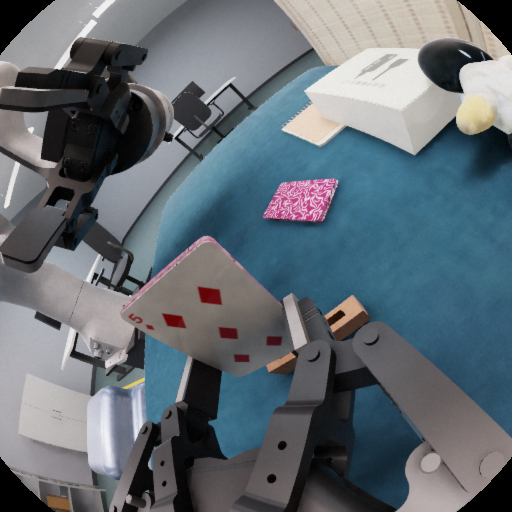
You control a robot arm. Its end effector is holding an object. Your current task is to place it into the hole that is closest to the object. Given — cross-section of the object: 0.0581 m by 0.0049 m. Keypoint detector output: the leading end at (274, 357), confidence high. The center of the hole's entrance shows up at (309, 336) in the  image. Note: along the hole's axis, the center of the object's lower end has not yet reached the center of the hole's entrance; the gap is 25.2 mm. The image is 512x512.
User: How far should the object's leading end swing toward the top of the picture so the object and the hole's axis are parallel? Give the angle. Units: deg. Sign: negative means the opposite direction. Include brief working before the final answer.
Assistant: Leading end at (274, 357)
50 mm back along its center line: (218, 324)
If it were straight, that would be at (211, 340)
The difference has a component of 18.1 px toward the top of the picture
At about 2.11 px/mm, that's 18.1 / 2.11 = 8.6 mm
Its rear end leans asin(8.6 / 50) = 10° that way, so its leading end points toward the bottom of the picture
Final answer: 10

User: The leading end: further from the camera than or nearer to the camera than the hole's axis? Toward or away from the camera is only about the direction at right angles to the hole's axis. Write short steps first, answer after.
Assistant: Leading end at (274, 357), hole at (309, 336)
Gap along the axis ≈ 25.2 mm
Pushed straight in, it lands at (295, 361)
Its miss has a component of 5.3 px further from the camera
Scale that way ≈ 1.22 px/mm
Offset = 5.3 / 1.22 = 4.3 mm
Final answer: Further

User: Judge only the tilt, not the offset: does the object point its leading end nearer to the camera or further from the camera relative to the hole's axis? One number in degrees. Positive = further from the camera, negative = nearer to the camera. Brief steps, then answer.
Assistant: Leading end at (274, 357)
50 mm back along its center line: (218, 324)
If it were straight, that would be at (211, 340)
The difference has a component of 0.0 px further from the camera
At about 1.32 px/mm, that's 0.0 / 1.32 = 0.0 mm
Its rear end leans asin(0.0 / 50) = 0° that way
Final answer: 0
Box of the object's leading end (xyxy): [238, 332, 315, 377]
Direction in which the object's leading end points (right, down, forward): [0.57, 0.61, 0.55]
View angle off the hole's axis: 30°
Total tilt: 10°
